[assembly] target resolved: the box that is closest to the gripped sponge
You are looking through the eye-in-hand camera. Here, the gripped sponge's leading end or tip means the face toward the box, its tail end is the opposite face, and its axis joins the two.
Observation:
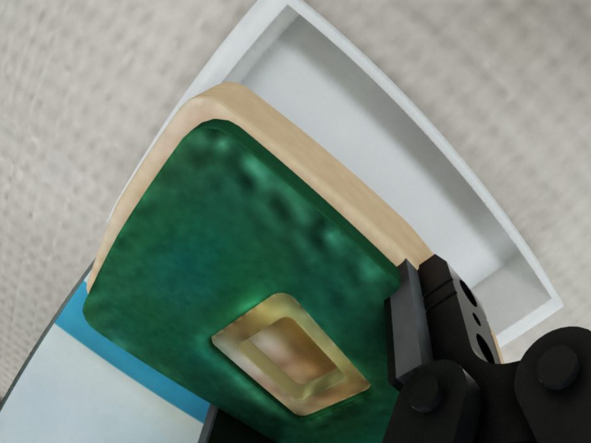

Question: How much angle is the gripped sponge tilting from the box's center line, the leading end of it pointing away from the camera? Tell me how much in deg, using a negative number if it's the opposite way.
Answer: -1
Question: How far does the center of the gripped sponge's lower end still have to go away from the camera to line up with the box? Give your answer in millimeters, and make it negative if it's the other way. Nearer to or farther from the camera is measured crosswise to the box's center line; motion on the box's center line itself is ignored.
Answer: -6.2
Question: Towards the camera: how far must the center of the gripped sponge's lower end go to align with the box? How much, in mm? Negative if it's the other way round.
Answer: +6.2
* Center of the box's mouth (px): (345, 256)
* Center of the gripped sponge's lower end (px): (312, 294)
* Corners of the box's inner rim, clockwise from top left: (288, 3), (552, 300), (371, 408), (119, 222)
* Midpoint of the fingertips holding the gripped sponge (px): (323, 349)
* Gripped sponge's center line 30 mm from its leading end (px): (300, 371)
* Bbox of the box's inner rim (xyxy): [119, 3, 552, 408]
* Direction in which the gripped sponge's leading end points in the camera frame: [0.13, -0.64, 0.76]
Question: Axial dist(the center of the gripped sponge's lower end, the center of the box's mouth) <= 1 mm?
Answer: No
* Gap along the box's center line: 12.5 mm
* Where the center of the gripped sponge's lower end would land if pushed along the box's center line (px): (316, 270)
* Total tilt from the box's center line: 1 degree
